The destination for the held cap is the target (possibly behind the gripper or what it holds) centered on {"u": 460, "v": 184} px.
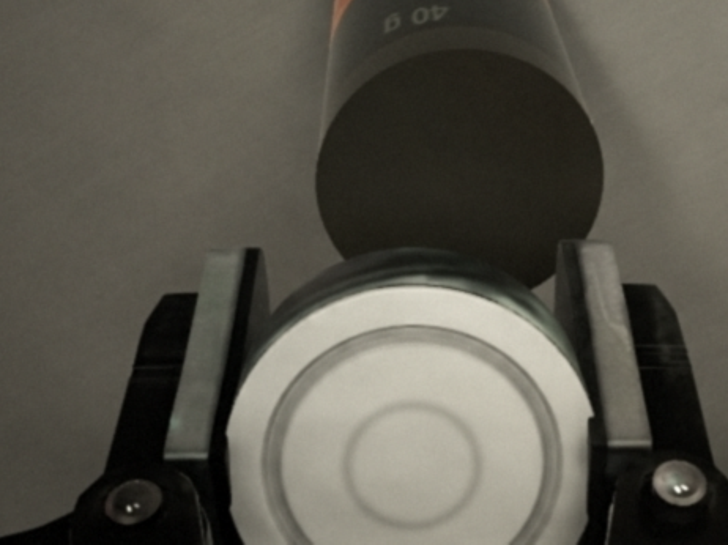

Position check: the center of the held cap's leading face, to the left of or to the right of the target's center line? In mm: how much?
8 mm left

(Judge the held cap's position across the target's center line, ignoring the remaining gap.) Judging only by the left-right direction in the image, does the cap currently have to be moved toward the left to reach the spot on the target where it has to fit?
No

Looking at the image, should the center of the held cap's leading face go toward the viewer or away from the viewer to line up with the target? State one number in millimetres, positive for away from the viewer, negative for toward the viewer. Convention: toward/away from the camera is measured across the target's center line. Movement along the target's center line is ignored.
-11

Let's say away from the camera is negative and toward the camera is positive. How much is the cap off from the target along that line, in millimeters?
-11 mm

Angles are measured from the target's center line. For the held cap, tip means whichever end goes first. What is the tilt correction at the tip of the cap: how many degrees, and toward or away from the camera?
10° toward the camera

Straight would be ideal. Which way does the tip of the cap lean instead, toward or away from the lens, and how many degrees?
Away from the lens, 10°
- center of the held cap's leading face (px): [411, 413]
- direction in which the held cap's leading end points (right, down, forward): [-0.03, -0.20, 0.98]
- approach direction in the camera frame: [-0.04, -0.38, 0.93]
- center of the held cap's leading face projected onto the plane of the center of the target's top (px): [407, 255]
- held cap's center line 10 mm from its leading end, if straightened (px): [413, 469]
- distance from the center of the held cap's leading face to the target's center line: 13 mm
